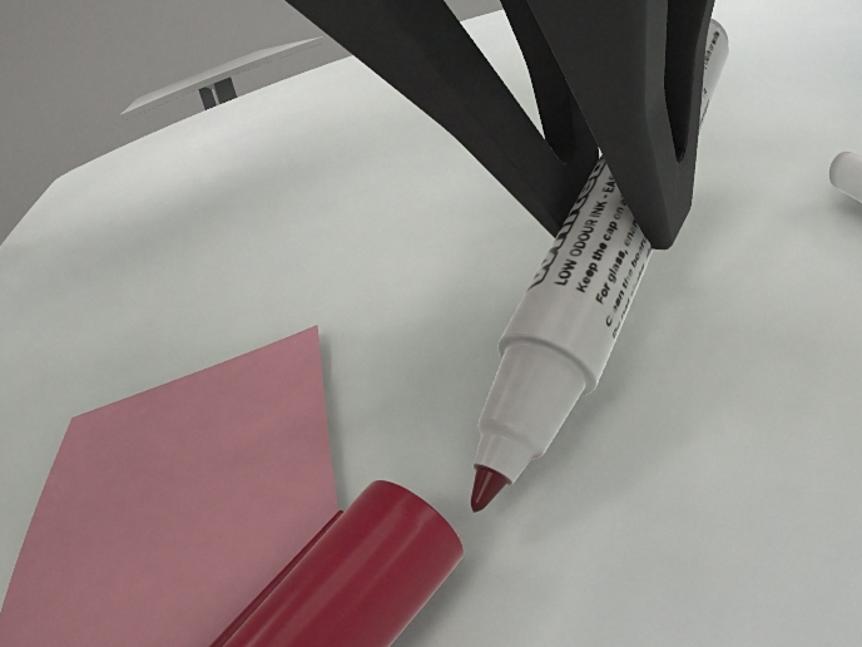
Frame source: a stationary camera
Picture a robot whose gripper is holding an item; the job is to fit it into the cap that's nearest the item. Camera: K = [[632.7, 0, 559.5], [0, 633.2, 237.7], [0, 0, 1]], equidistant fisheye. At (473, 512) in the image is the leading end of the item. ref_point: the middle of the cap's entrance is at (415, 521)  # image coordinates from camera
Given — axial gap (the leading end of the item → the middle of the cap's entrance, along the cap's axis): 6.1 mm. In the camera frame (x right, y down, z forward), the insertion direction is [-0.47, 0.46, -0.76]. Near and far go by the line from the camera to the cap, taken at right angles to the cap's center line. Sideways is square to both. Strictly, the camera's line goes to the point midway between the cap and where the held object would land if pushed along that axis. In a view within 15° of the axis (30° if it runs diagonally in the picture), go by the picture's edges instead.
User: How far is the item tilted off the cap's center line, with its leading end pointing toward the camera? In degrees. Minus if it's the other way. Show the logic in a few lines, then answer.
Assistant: Leading end at (473, 512)
50 mm back along its center line: (602, 251)
If it were straight, that would be at (621, 313)
The difference has a component of 46.2 px toward the camera
At about 4.19 px/mm, that's 46.2 / 4.19 = 11.0 mm
Its rear end leans asin(11.0 / 50) = 13° that way, so its leading end points away from the camera
So: -13
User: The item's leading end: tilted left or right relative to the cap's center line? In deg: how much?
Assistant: Right, 11°
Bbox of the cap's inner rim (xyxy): [374, 484, 458, 555]
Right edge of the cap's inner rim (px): (457, 553)
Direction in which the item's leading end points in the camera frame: [-0.38, 0.70, -0.60]
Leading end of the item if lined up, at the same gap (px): (441, 490)
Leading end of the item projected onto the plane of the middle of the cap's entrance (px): (448, 545)
